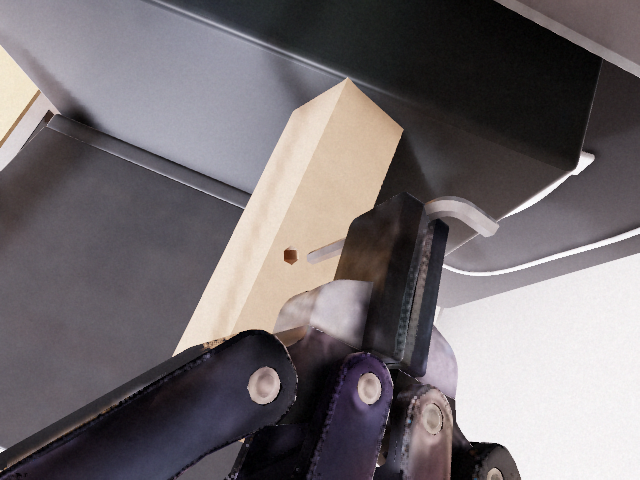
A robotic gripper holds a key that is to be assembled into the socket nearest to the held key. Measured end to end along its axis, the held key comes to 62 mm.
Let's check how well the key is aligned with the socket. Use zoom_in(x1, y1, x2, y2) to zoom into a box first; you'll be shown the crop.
zoom_in(200, 180, 390, 370)
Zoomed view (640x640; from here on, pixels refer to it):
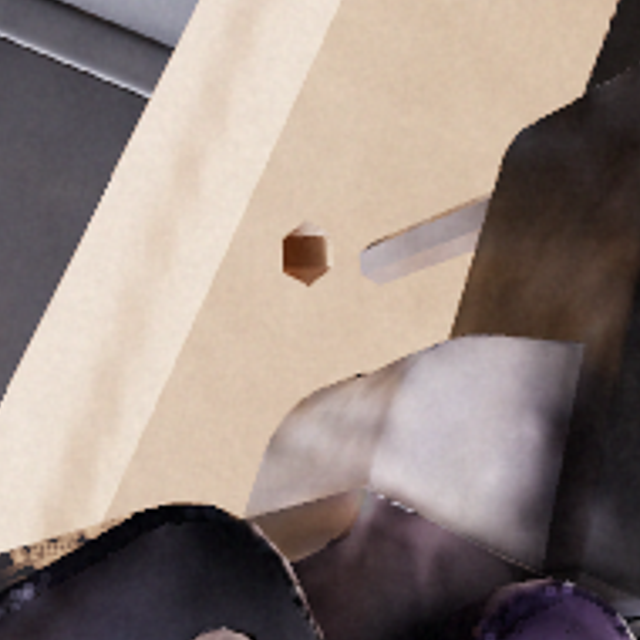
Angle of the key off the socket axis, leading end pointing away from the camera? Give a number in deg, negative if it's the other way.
+1
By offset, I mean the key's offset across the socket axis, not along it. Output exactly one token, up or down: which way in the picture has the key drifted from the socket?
down
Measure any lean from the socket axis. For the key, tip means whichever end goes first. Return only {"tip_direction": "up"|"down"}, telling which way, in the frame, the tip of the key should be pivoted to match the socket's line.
{"tip_direction": "up"}
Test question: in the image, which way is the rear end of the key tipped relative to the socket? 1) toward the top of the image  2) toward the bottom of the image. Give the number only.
1
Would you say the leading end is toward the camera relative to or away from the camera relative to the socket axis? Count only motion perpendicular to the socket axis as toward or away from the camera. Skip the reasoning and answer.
toward
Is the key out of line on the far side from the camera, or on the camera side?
On the camera side, 8.8 mm.
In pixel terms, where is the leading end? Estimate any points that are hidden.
(377, 263)
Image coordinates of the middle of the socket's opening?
(307, 253)
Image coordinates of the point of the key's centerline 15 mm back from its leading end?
(461, 229)
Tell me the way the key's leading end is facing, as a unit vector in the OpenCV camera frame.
[-0.52, 0.23, 0.82]
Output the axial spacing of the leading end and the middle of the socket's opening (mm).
29.5 mm
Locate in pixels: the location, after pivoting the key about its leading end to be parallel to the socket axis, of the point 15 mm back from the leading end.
(466, 262)
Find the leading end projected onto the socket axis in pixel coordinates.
(451, 249)
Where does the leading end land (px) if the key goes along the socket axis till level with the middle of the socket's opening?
(240, 264)
